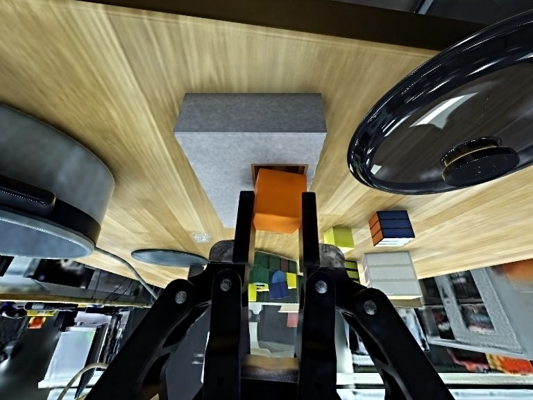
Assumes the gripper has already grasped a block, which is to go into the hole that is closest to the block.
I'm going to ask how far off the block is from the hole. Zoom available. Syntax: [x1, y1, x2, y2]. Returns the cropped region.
[230, 140, 330, 240]
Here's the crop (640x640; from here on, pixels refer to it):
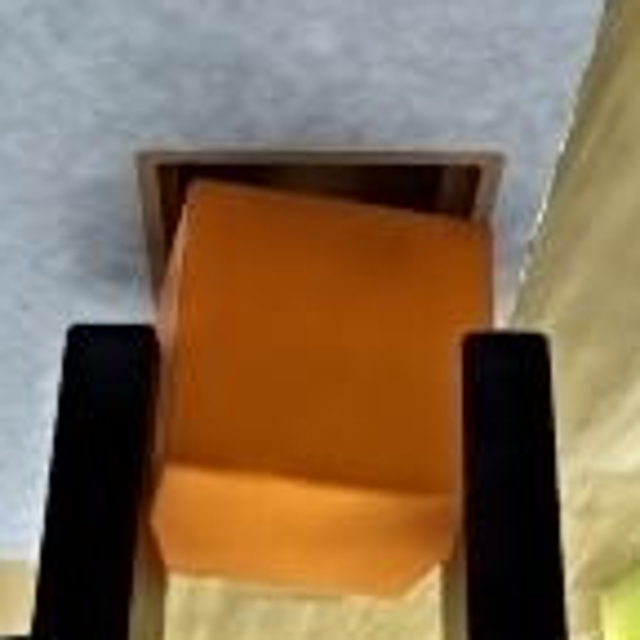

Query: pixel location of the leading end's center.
(310, 274)

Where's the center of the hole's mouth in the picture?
(313, 256)

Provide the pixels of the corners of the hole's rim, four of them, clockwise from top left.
(155, 162), (483, 165), (443, 333), (174, 330)

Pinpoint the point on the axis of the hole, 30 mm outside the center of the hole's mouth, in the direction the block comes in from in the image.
(314, 563)

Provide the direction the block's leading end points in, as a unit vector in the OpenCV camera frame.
[0.06, -0.90, 0.43]

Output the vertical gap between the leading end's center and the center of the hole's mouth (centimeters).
0.20

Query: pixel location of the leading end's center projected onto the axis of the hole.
(313, 274)

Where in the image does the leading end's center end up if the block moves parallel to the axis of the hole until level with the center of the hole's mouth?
(310, 255)

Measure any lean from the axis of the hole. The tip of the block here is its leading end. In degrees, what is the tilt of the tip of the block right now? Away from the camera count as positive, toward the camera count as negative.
-3°

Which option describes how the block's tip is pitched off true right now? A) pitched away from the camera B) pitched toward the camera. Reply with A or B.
B

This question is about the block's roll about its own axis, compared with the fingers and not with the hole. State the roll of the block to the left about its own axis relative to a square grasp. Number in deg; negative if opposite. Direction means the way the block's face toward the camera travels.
-13

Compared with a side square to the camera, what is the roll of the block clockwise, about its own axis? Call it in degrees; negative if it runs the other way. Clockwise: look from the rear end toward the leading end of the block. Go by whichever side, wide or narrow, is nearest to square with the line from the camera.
+12

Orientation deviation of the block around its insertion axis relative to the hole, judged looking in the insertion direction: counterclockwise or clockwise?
clockwise

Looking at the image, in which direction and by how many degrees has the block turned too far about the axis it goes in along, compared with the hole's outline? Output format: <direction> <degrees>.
clockwise 11

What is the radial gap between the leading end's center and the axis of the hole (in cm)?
0.03
